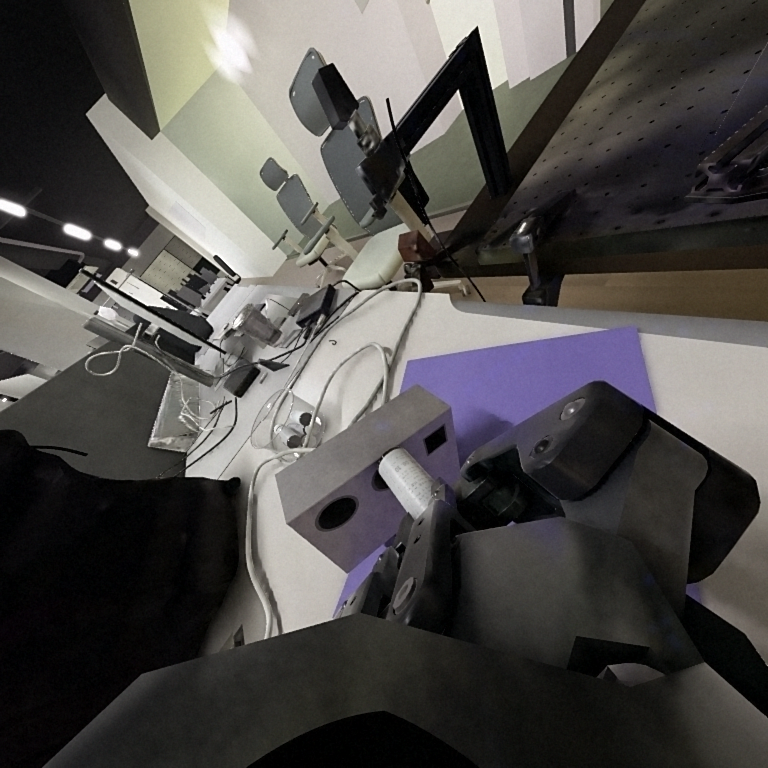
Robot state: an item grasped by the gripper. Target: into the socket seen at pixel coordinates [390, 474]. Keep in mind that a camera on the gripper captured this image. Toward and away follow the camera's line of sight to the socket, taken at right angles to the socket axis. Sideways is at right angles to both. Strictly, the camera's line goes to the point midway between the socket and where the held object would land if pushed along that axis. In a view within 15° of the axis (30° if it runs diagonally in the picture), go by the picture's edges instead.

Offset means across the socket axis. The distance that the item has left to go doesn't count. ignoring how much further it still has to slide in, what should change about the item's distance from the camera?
make it farther
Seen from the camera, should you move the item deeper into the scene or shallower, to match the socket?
Deeper
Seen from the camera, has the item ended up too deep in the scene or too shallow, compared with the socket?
Too shallow
